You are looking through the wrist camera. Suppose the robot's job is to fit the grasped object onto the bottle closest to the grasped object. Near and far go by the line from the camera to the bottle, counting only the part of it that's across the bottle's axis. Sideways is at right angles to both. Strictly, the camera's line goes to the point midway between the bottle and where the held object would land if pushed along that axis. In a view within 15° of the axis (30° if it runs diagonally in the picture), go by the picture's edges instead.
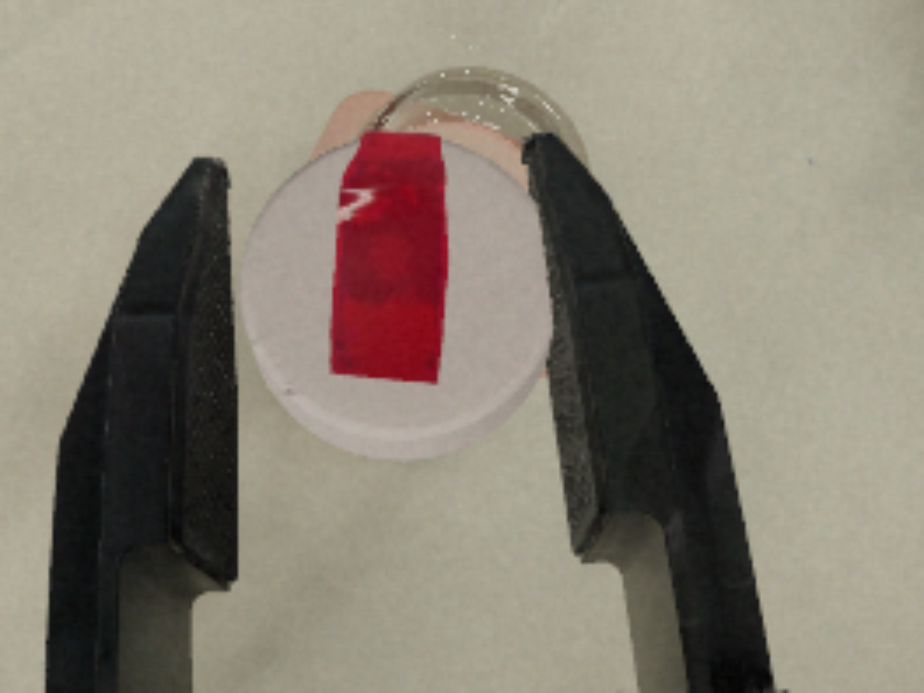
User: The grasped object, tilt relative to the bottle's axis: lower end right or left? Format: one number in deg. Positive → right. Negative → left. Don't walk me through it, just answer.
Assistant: +8

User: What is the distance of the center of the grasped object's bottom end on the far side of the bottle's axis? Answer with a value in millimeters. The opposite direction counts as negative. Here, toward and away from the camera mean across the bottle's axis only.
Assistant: -28.0

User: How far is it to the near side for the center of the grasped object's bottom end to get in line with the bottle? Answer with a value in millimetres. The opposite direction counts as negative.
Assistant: -28.0

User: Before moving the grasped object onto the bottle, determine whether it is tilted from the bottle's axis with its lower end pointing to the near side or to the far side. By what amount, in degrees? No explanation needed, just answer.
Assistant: Far side, 5°

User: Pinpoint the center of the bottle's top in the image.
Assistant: [481, 169]

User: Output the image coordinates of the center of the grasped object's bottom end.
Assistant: [402, 307]

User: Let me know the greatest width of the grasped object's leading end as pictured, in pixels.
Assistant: 308 px

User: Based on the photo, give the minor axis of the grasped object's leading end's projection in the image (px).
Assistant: 292 px

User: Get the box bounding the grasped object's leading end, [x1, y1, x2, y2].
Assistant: [249, 166, 556, 460]

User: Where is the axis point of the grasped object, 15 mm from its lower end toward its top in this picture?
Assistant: [398, 276]

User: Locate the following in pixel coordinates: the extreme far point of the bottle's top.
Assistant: [531, 81]

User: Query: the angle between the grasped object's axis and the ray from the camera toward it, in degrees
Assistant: 14°

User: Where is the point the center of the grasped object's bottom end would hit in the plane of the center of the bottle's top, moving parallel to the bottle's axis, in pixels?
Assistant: [391, 325]

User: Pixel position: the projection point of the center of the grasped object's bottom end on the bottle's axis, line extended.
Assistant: [497, 141]
